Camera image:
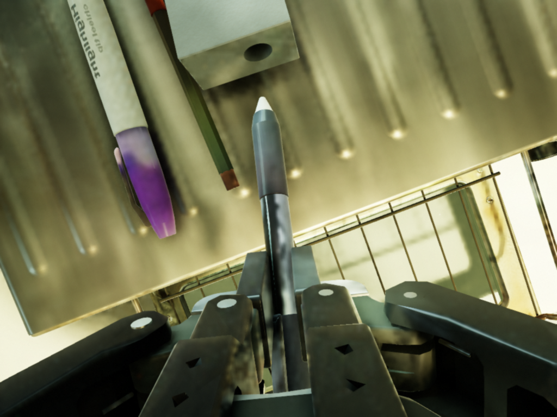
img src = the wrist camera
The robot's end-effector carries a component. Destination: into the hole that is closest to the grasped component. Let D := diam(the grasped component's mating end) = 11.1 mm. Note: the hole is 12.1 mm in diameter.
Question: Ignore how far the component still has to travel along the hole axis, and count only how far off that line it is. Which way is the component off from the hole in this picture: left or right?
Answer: left

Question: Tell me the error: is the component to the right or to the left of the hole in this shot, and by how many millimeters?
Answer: To the left, 3 millimeters

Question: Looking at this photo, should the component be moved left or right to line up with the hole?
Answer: It should be moved right.

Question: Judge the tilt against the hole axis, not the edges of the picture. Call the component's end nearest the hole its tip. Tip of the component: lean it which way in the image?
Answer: Left

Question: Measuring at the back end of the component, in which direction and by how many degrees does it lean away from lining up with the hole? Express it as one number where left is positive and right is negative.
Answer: +7°

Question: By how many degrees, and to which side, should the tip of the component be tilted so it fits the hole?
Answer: 7° to the left

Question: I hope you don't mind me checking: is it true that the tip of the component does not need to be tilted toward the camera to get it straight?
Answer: No

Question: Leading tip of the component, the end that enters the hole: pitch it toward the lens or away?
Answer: Toward the lens
